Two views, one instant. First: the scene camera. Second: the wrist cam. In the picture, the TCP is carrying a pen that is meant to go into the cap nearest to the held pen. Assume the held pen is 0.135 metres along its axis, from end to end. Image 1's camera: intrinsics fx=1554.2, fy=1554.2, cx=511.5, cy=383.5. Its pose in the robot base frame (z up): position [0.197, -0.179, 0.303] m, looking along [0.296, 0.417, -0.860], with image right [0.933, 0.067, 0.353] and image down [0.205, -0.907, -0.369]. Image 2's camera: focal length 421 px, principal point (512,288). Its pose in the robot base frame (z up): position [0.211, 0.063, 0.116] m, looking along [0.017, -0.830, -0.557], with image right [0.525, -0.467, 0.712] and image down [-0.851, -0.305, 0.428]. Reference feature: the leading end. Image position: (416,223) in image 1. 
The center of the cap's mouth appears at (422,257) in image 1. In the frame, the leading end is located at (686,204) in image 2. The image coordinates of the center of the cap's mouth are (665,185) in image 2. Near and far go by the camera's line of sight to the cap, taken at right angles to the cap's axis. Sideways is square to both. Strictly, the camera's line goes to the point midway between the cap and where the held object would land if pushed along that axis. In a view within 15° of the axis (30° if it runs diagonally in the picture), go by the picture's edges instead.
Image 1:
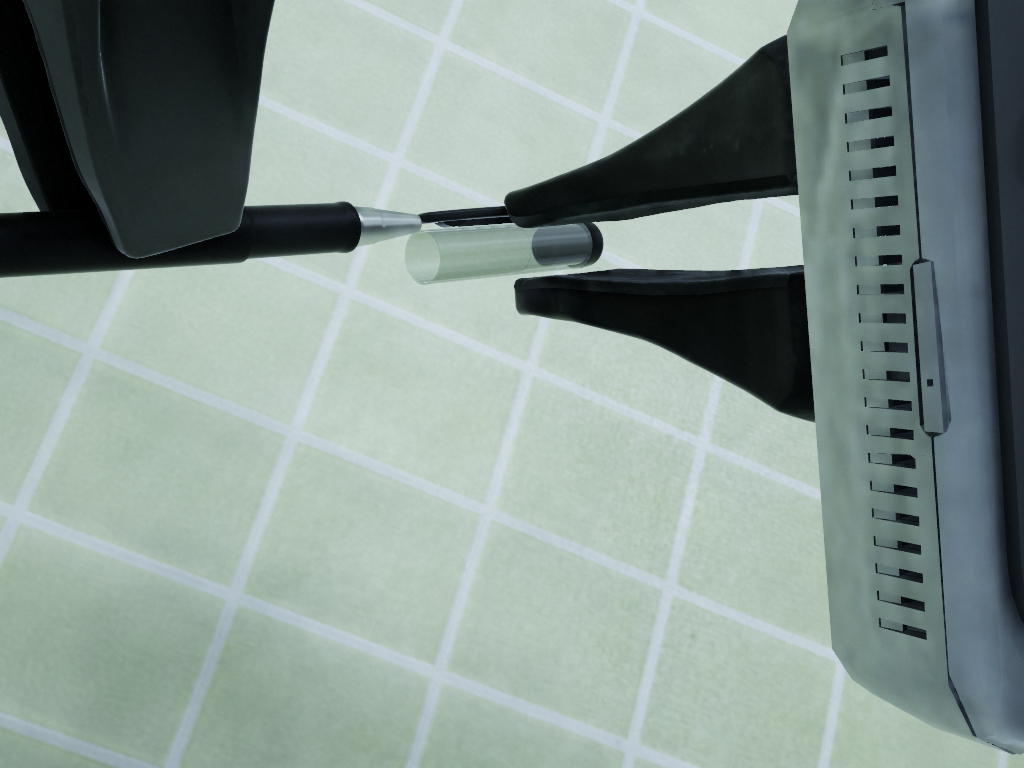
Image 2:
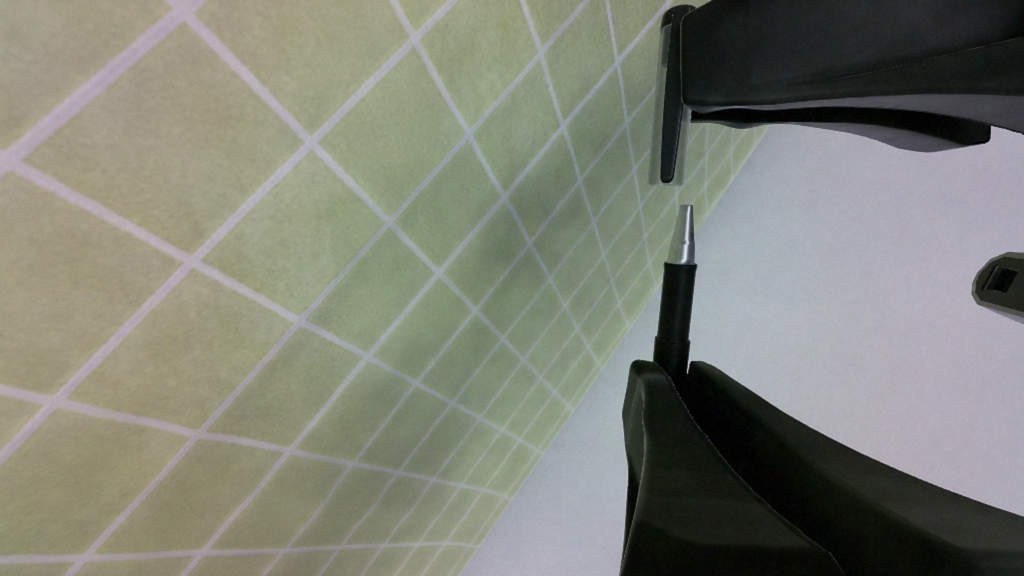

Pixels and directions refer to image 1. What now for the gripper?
Shift the pen 5.9 mm down in the image and 5.3 mm away from the camera. Then push it straight in.
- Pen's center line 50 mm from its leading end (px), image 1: (162,236)
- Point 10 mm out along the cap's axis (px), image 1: (378,260)
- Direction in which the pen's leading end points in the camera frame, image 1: [0.72, -0.11, 0.69]
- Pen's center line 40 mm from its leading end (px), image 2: (671,350)
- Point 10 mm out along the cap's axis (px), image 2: (661,221)
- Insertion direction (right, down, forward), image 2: [0.02, -0.98, -0.19]
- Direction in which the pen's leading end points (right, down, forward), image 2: [0.03, -0.98, -0.18]
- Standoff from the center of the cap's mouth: 5.3 mm
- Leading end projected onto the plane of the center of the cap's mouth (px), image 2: (688,184)
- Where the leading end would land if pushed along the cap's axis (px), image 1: (439,221)
